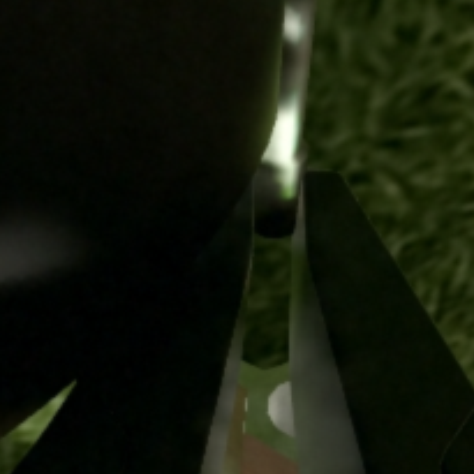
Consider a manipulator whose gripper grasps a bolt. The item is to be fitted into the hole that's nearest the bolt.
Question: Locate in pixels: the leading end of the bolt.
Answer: [273, 218]
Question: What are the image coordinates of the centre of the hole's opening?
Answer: [302, 408]
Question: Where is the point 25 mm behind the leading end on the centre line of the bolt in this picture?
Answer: [290, 31]
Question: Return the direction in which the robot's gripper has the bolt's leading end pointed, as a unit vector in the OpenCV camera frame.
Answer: [-0.04, 0.75, 0.67]
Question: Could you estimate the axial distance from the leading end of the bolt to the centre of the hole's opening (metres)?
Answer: 0.0293 m
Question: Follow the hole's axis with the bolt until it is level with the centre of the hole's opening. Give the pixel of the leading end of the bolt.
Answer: [262, 383]
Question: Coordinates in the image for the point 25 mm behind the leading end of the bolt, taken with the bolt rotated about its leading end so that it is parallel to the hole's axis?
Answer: [286, 28]
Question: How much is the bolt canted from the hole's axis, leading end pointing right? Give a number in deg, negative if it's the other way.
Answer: -1
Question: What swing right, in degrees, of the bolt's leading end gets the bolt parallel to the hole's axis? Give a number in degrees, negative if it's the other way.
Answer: +1
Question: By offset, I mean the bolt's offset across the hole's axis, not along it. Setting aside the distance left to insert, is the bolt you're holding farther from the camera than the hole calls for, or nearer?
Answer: Farther
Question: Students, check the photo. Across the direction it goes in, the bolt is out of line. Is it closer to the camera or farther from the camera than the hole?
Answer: Farther
